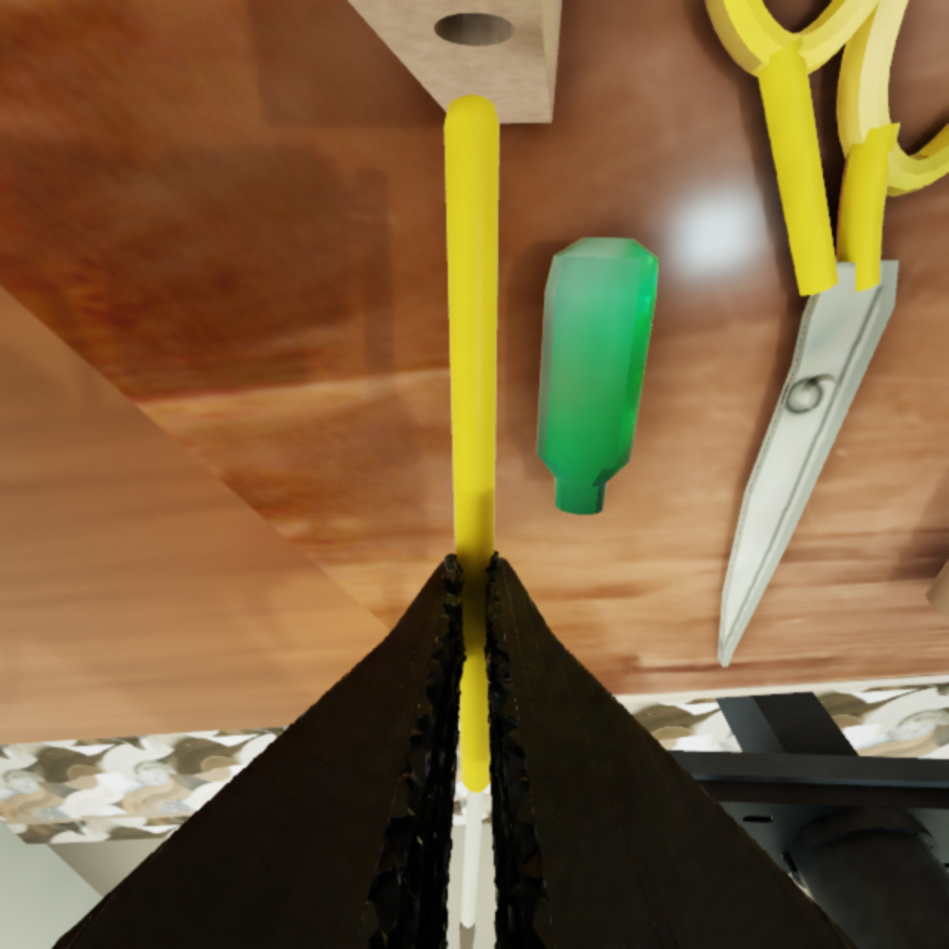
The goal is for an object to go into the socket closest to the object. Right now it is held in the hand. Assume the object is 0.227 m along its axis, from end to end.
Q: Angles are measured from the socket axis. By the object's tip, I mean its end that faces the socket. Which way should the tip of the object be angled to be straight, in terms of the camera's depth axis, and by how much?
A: Toward the camera, 5°

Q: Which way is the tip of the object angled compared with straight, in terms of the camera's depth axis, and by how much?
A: Away from the camera, 5°

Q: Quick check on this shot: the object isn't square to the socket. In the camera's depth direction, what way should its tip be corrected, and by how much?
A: Toward the camera, 5°

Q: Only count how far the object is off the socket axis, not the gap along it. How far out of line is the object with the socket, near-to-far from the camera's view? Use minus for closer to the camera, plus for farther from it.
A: -2.1 mm

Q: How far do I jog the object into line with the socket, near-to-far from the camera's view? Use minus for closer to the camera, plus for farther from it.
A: +2.1 mm
